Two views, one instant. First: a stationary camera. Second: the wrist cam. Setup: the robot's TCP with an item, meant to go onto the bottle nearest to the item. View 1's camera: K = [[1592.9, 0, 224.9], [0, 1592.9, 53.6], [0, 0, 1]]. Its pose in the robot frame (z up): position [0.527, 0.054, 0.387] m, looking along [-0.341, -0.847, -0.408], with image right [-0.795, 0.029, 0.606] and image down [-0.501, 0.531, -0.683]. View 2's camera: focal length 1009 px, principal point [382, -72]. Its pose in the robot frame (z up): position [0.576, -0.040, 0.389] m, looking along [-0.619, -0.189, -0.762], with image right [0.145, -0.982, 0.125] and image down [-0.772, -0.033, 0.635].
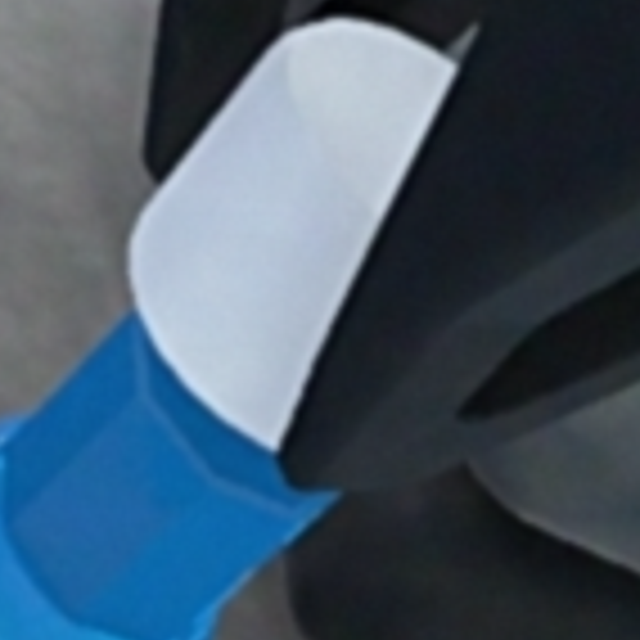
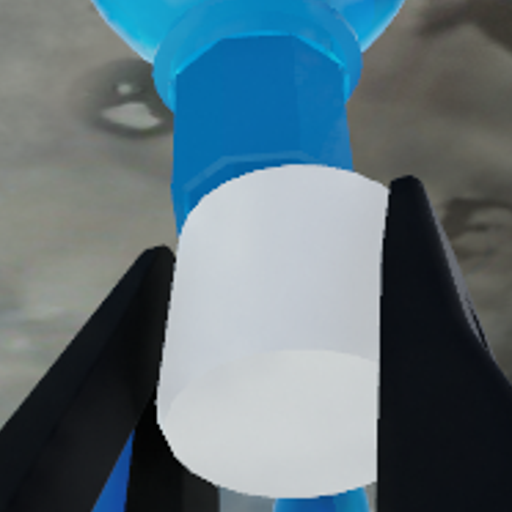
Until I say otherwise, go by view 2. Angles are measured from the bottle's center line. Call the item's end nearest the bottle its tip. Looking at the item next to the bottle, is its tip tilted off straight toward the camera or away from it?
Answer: Its tip is tilted off away from the camera.

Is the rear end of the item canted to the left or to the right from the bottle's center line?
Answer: Left

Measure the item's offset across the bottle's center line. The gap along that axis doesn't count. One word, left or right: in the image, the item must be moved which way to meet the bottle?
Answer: left

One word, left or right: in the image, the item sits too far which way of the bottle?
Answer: right

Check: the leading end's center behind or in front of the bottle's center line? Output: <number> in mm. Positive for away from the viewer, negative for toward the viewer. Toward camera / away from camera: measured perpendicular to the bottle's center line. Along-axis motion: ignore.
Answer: -0.4
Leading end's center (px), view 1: [277, 316]
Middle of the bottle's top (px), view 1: [240, 399]
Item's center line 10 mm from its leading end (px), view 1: [339, 247]
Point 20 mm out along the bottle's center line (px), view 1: [384, 259]
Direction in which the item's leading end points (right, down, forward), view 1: [-0.52, 0.68, 0.51]
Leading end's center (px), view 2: [300, 249]
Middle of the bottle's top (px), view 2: [265, 209]
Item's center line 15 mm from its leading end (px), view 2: [299, 354]
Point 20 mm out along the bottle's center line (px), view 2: [271, 352]
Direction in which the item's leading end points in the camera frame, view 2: [-0.05, -0.54, 0.84]
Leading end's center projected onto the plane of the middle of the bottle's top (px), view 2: [297, 204]
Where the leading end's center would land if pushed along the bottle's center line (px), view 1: [231, 362]
